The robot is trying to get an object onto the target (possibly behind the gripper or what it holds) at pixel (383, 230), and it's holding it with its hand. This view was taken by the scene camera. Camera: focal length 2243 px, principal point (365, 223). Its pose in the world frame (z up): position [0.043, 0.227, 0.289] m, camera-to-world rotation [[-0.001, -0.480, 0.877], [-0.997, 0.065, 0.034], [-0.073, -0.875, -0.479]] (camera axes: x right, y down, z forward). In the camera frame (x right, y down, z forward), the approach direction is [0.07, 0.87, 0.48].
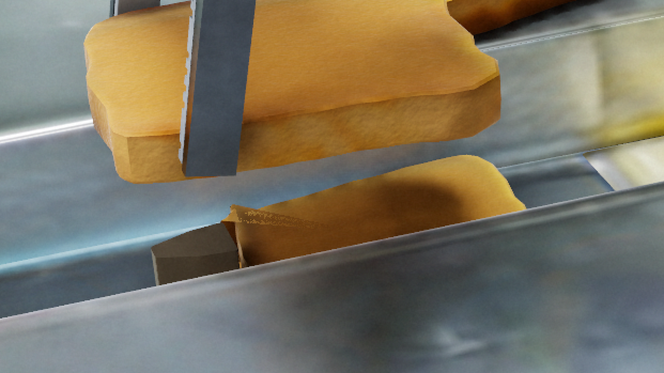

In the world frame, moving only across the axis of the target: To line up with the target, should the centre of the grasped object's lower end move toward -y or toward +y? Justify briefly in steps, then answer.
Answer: Move to the right ≈ 22.2 mm, along [0.05, -1.00, 0.00]
Move further from the camera ≈ 2.1 mm, along [1.00, 0.05, 0.00]
y: 22.2 × -1.0 + 2.1 × 0.05 = -22.1 mm
Answer: -y
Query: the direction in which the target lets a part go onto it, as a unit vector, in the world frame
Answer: [0.00, 0.00, -1.00]
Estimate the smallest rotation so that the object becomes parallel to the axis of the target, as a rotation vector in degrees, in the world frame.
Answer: [-1, 0, 0]
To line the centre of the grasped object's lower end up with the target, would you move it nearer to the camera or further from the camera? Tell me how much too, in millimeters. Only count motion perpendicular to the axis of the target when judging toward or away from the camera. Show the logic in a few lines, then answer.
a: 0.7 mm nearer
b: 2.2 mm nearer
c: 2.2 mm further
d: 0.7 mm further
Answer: Bottom at (282, 95), target at (383, 230)
Gap along the axis ≈ 41.3 mm
Pushed straight on, it lands at (297, 242)
Its miss has a component of 4.1 px nearer to the camera
Scale that way ≈ 1.89 px/mm
Offset = 4.1 / 1.89 = 2.2 mm
Answer: c
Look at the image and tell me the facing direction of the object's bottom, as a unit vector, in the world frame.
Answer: [-0.01, 0.02, -1.00]
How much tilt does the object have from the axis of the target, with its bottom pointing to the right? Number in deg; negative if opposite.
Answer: -1
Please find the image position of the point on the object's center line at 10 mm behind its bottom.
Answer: (279, 58)
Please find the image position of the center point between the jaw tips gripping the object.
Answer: (168, 96)
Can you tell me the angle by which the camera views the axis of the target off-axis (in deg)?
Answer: 61
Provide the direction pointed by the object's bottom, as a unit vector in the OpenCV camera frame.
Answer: [0.06, 0.88, 0.47]
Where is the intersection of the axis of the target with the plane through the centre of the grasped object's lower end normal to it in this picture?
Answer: (371, 83)
